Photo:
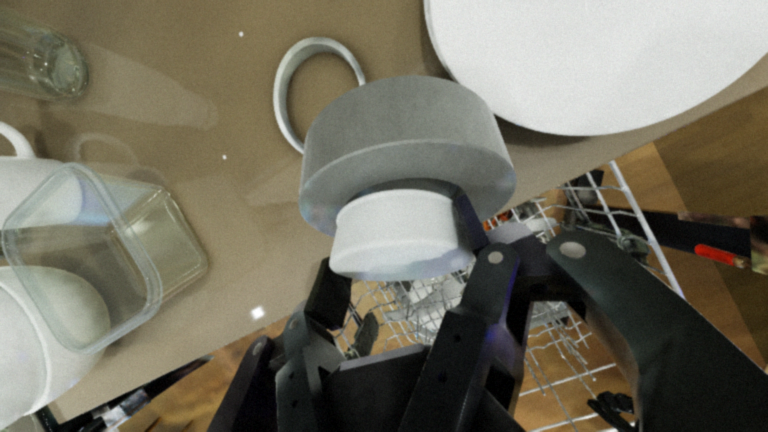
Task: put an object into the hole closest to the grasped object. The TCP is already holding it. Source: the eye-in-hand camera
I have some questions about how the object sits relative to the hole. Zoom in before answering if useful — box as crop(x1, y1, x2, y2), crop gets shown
crop(220, 110, 500, 390)
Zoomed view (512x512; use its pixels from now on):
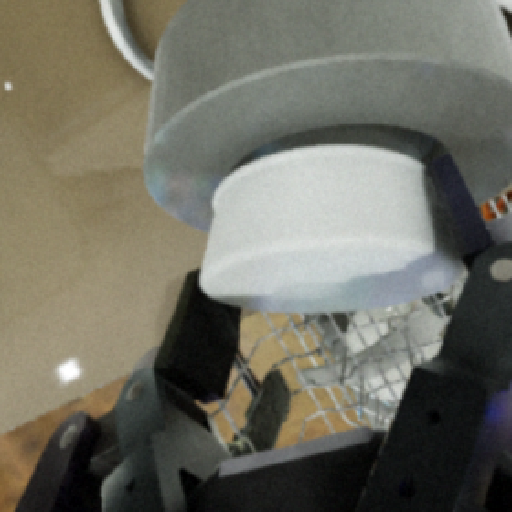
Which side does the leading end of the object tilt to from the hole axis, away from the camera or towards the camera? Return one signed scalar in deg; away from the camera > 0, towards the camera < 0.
1
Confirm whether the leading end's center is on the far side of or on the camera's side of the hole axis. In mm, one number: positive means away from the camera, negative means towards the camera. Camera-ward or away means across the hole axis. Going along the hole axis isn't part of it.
-4
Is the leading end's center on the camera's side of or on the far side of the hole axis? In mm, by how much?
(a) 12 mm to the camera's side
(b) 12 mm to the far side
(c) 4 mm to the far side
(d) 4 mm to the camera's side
d
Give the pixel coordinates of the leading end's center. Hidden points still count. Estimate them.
(324, 199)
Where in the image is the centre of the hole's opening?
(338, 188)
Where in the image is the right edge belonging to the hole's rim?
(452, 176)
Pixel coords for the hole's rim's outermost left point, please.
(228, 200)
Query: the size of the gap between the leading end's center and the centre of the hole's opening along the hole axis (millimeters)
5
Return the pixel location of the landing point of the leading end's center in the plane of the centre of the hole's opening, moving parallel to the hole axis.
(323, 184)
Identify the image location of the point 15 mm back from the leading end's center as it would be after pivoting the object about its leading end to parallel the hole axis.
(329, 244)
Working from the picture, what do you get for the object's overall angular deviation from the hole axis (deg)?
2
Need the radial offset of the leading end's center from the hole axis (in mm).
6
